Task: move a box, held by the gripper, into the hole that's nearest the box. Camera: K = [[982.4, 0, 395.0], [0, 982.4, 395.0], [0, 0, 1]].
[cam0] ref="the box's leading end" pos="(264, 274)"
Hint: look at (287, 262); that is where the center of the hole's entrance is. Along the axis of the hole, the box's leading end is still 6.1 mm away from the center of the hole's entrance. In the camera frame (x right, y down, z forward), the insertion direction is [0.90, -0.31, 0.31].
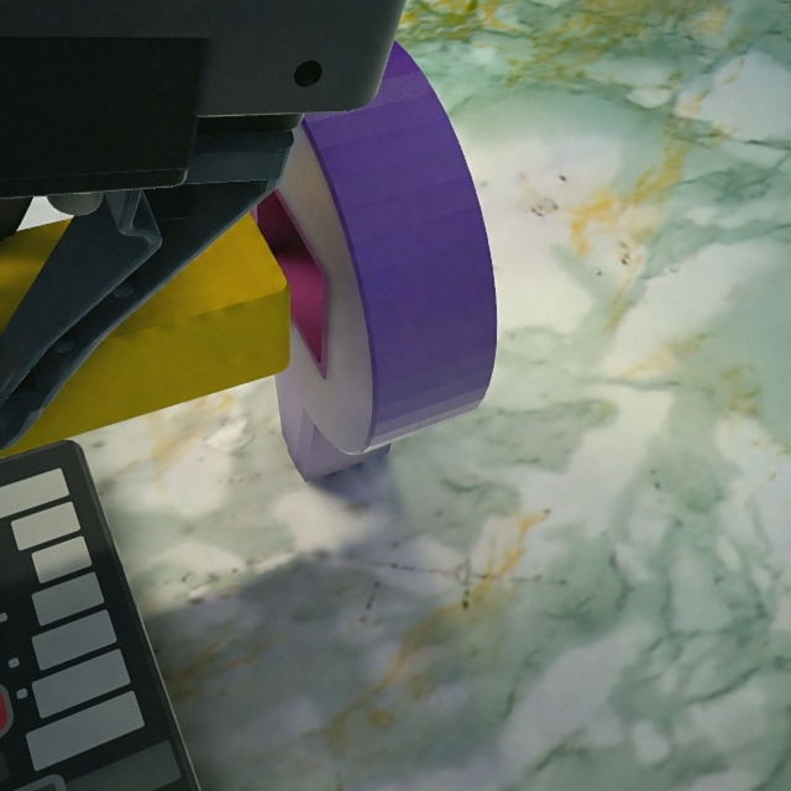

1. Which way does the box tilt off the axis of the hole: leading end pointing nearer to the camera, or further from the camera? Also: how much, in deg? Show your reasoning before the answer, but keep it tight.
If it were straight, the box would be seen about 77° from end-on
It's seen about 76° from end-on
Its tail end leans 77 - 76 = 1° nearer to the camera, so its leading end points further from the camera
Answer: further, 1 degree
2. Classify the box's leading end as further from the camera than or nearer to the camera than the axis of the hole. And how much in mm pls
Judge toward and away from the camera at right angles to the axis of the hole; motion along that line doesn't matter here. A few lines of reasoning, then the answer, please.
Leading end at (264, 274), hole at (287, 262)
Gap along the axis ≈ 6.1 mm
Pushed straight in, it lands at (295, 265)
Its miss has a component of 6.5 px nearer to the camera
Scale that way ≈ 1.39 px/mm
Offset = 6.5 / 1.39 = 4.7 mm
Answer: nearer, 4.7 mm
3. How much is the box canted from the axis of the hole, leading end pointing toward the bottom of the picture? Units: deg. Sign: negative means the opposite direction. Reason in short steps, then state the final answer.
Leading end at (264, 274)
20 mm back along its center line: (154, 304)
If it were straight, that would be at (155, 306)
The difference has a component of 1.8 px toward the top of the picture
At about 5.87 px/mm, that's 1.8 / 5.87 = 0.3 mm
Its tail end leans asin(0.3 / 20) = 1° that way, so its leading end points toward the bottom of the picture
Answer: 1
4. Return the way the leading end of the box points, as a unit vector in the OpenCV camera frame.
[0.90, -0.29, 0.32]
